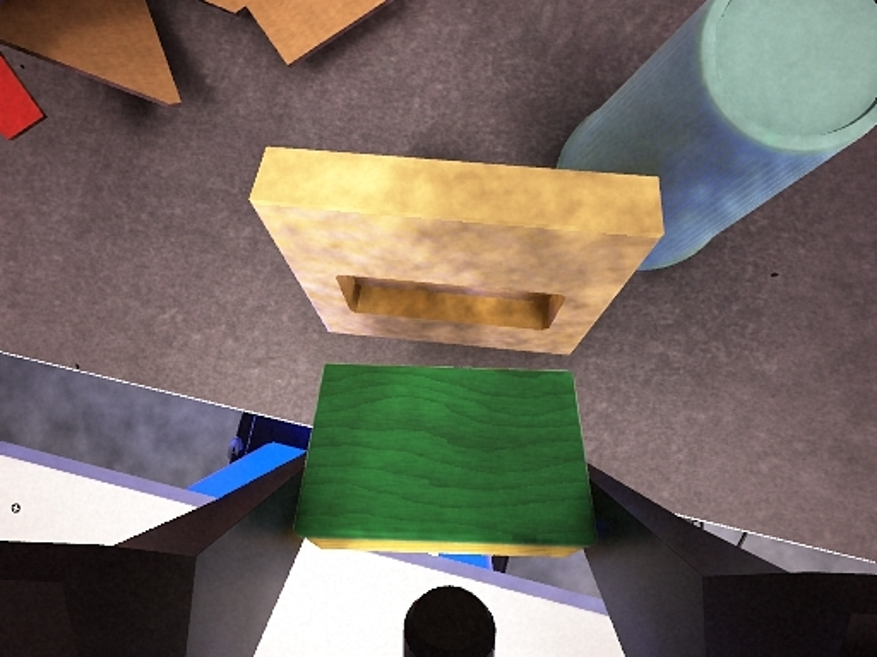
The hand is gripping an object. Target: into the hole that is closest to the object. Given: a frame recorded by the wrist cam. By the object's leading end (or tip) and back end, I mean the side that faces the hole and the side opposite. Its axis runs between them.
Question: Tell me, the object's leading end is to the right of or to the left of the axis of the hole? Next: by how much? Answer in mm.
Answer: Right, 2.2 mm
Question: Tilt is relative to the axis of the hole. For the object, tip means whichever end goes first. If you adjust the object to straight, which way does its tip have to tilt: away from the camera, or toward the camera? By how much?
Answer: Toward the camera, 10 degrees
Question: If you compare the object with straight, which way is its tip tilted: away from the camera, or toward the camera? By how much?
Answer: Away from the camera, 10 degrees
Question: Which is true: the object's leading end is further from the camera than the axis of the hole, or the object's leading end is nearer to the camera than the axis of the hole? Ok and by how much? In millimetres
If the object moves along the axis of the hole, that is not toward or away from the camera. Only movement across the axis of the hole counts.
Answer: Nearer, 4.4 mm
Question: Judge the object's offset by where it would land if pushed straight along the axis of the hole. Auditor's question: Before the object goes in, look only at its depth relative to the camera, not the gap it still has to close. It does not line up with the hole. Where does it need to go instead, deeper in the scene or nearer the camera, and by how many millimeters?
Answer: Deeper in the scene, 4.4 mm
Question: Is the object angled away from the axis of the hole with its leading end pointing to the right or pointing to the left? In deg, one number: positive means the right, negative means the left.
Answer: -4
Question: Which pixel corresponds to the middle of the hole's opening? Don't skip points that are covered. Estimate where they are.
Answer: (448, 304)
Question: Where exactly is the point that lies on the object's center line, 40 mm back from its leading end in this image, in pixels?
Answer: (444, 522)
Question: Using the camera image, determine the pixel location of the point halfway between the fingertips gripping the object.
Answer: (445, 471)
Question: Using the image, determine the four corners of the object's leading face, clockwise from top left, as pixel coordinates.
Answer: (322, 360), (574, 368), (553, 405), (338, 398)
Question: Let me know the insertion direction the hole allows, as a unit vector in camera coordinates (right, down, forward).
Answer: [0.10, -0.92, 0.38]
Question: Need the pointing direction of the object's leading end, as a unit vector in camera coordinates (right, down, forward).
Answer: [0.03, -0.84, 0.54]
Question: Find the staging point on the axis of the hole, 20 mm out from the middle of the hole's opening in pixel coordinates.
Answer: (442, 359)
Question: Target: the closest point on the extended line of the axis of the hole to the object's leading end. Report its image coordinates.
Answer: (439, 387)
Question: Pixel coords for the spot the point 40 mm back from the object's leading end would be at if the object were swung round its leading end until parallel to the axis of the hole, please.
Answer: (433, 523)
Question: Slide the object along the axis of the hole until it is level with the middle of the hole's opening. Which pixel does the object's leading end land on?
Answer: (455, 299)
